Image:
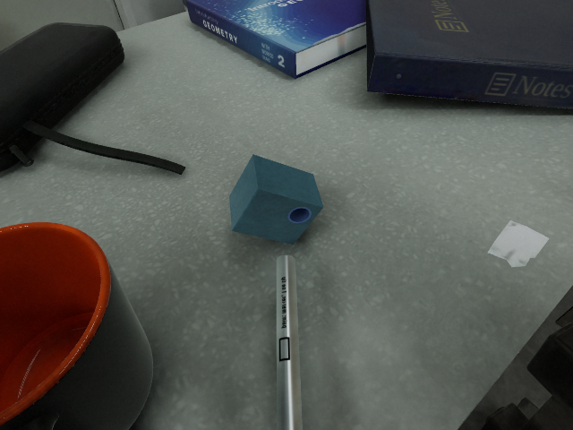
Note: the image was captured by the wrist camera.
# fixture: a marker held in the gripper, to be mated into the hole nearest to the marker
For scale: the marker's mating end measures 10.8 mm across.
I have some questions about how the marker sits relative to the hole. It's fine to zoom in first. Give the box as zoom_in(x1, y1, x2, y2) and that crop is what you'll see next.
zoom_in(170, 180, 350, 360)
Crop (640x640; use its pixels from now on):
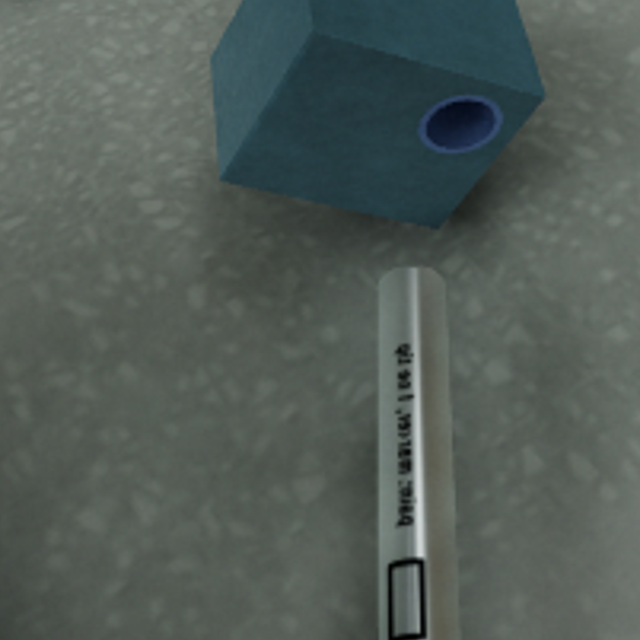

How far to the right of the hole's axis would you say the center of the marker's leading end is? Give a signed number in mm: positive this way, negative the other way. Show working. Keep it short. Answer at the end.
Leading end at (411, 281), hole at (460, 124)
Gap along the axis ≈ 33.0 mm
Pushed straight in, it lands at (382, 130)
Its miss has a component of 77.7 px to the left
Scale that way ≈ 5.64 px/mm
Offset = 77.7 / 5.64 = 13.8 mm
=> -13.8

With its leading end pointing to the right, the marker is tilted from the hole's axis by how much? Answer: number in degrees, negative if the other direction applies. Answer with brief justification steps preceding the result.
Leading end at (411, 281)
50 mm back along its center line: (419, 590)
If it were straight, that would be at (470, 583)
The difference has a component of 51.5 px to the left
At about 7.47 px/mm, that's 51.5 / 7.47 = 6.9 mm
Its tail end leans asin(6.9 / 50) = 8° that way, so its leading end points to the right
=> 8

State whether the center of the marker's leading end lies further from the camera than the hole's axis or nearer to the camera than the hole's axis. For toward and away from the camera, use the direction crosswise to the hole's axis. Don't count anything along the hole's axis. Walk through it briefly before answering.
Leading end at (411, 281), hole at (460, 124)
Gap along the axis ≈ 33.0 mm
Pushed straight in, it lands at (382, 130)
Its miss has a component of 11.9 px nearer to the camera
Scale that way ≈ 3.76 px/mm
Offset = 11.9 / 3.76 = 3.2 mm
=> nearer
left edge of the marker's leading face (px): (378, 284)
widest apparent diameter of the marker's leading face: 68 px
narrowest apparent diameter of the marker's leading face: 39 px
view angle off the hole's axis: 49°
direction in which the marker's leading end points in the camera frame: [-0.02, -0.75, 0.67]
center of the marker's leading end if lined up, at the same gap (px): (497, 273)
